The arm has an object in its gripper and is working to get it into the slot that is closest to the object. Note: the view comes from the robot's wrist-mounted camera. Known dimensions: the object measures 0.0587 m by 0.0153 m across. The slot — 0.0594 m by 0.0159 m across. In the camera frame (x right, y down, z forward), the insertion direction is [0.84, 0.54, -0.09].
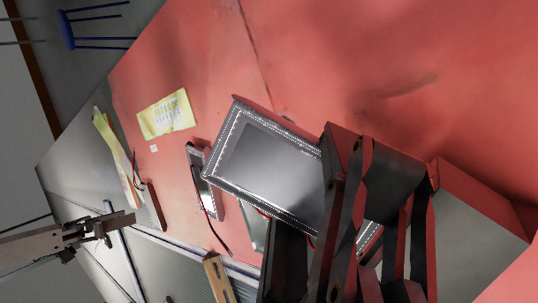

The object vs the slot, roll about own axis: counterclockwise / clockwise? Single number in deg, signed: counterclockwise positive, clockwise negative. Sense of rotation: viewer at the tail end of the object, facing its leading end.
1
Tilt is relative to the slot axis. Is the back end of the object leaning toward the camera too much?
Yes
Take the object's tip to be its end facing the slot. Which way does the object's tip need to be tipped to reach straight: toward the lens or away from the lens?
Toward the lens, by 8°.
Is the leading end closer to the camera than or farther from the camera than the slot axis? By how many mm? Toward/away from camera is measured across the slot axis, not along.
Hard to tell from this view: probably between 10.0 mm closer and 2.0 mm farther. I'd look again from closer, or from another side.
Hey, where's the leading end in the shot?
[384, 225]
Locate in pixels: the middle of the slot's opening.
[379, 242]
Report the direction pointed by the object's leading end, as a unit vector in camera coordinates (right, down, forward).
[0.87, 0.49, 0.06]
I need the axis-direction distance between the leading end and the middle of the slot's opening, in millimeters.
2.2 mm
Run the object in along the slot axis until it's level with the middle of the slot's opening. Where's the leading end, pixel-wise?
[387, 227]
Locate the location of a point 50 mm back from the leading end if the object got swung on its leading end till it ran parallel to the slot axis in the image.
[317, 180]
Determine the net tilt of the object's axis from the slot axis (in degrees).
9°
